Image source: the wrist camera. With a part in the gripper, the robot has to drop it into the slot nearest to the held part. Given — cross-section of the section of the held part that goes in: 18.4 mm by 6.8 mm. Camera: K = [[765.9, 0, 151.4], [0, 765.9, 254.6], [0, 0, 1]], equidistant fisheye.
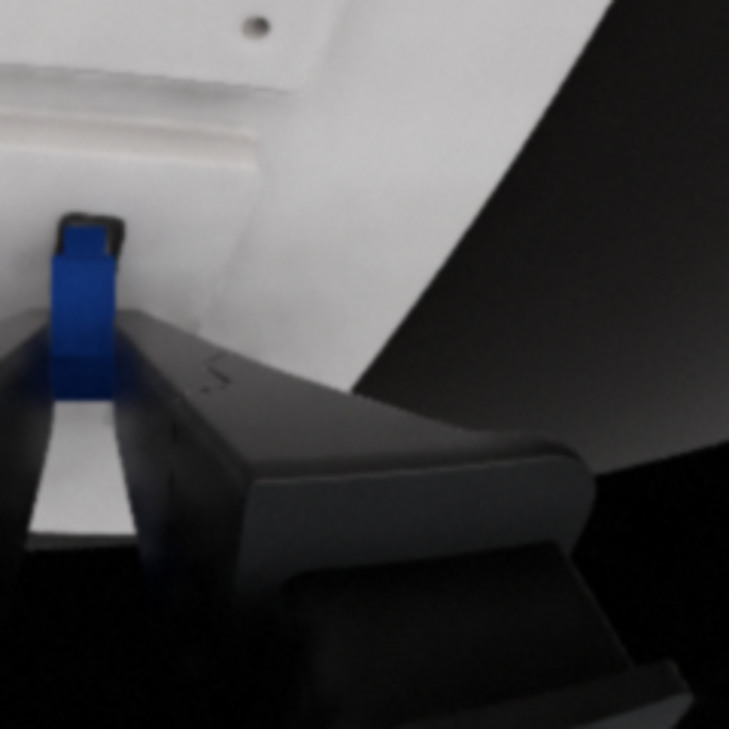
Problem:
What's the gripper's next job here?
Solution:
Tilt the part's back end 16 degrees to the far side, pivoting on its leading end. Twist it 6 degrees clockwise, as seen from its back end. Then guide it straight in.
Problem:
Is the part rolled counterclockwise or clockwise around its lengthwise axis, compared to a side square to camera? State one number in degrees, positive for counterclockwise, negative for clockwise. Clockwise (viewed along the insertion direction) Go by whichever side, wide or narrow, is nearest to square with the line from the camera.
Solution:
2
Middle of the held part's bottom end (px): [85, 270]
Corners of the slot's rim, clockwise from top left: [70, 220], [115, 223], [102, 291], [62, 288]
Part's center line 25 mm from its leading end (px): [83, 372]
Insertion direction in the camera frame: [-0.04, -0.79, 0.62]
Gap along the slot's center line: 3 mm
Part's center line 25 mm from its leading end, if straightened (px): [84, 399]
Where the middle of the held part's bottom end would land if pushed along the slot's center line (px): [85, 258]
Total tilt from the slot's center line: 16 degrees
